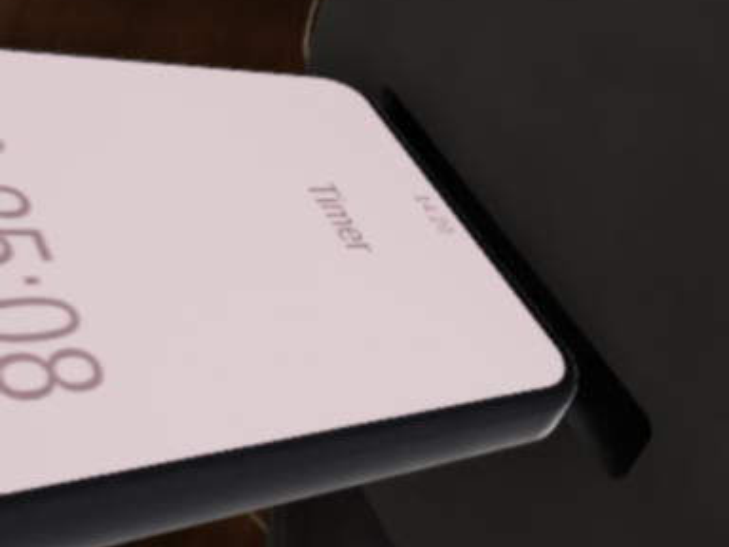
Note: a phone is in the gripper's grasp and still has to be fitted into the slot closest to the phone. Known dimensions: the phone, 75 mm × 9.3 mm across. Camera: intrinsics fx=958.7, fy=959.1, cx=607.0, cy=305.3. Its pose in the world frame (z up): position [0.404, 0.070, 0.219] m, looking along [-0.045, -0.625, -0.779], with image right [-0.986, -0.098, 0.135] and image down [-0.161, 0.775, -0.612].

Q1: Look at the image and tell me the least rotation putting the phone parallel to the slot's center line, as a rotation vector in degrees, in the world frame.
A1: [-2, 2, 0]

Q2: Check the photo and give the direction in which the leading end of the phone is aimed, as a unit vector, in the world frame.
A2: [-0.71, -0.58, -0.40]

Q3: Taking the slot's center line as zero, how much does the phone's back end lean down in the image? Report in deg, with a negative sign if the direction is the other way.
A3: -2

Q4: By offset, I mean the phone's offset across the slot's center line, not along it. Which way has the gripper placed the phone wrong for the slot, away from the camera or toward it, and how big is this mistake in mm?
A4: Away from the camera, 5 mm.

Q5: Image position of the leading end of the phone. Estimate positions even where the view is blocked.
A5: [457, 236]

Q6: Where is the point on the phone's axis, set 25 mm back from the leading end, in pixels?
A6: [308, 243]

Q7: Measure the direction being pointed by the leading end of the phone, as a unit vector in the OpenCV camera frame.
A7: [0.70, -0.09, 0.71]

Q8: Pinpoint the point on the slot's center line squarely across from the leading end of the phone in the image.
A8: [481, 264]

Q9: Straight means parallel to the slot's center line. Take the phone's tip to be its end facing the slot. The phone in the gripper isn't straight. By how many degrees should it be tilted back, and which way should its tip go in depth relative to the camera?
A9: 2°, tip toward the camera

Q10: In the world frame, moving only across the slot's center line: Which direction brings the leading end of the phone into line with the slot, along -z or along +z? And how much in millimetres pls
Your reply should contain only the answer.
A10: 1 mm +z

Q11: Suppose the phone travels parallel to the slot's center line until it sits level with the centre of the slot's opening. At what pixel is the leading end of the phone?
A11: [465, 236]
